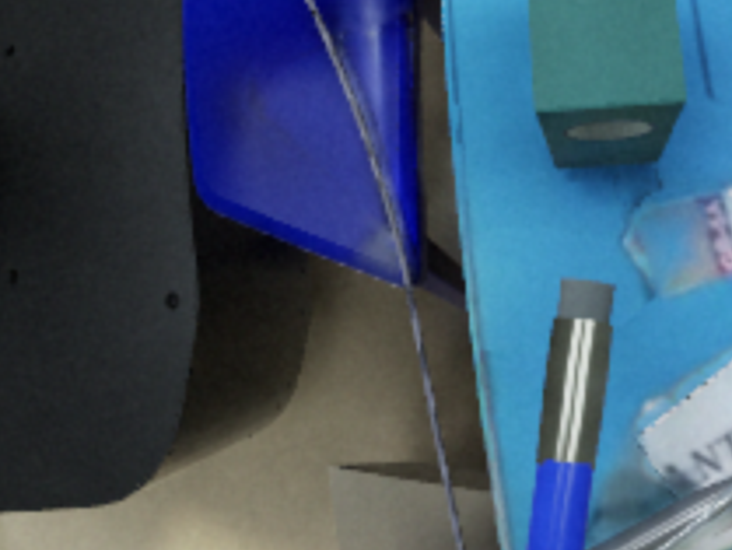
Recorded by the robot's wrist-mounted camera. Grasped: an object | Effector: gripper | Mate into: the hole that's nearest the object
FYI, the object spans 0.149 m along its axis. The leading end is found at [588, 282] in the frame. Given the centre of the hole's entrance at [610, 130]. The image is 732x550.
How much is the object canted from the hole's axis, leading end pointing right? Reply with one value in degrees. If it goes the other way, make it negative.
11
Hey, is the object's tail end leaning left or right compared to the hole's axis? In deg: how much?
11° left
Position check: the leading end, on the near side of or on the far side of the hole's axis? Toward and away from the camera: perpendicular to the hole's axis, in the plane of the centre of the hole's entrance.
Near side
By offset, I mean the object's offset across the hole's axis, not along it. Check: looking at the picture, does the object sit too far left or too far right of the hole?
Too far left
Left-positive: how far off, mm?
5.5 mm
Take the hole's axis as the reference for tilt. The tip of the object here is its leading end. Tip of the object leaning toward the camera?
No
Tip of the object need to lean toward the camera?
Yes
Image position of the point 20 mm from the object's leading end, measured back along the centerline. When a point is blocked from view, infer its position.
[572, 413]
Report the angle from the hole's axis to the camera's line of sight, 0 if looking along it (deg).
77
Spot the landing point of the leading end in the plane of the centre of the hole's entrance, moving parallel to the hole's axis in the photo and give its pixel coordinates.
[575, 109]
